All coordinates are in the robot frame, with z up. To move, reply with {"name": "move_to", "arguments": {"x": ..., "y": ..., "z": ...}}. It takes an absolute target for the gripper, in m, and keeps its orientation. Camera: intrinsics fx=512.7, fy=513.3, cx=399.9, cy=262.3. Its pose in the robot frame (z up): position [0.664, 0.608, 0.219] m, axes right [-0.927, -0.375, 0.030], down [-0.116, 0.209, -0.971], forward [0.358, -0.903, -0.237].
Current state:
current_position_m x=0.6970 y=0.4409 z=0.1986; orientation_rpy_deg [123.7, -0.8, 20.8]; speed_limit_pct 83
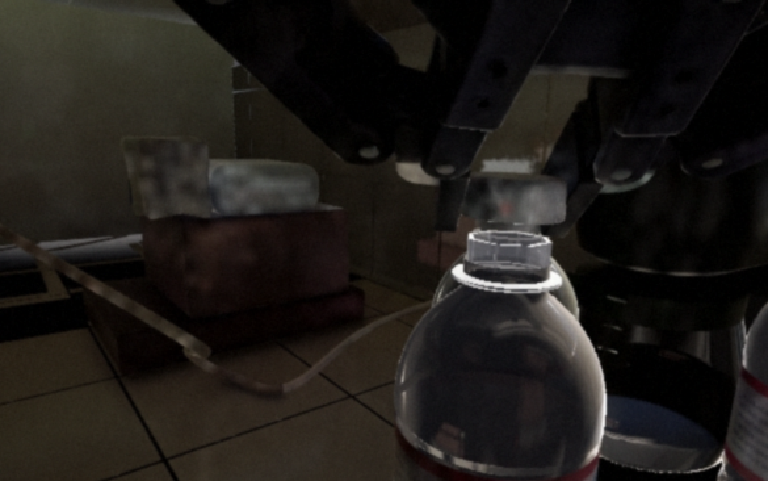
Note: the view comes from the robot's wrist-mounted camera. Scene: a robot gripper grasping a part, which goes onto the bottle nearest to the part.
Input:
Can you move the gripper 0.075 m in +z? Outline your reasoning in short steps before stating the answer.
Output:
Now at x=0.6970 y=0.4409 z=0.1986
Move by x=0.0000 y=0.0000 z=0.0750
x: 0.6970 + 0.0000 = 0.6970
y: 0.4409 + 0.0000 = 0.4409
z: 0.1986 + 0.0750 = 0.2736
Final answer: {"name": "move_to", "arguments": {"x": 0.6970, "y": 0.4409, "z": 0.2736}}
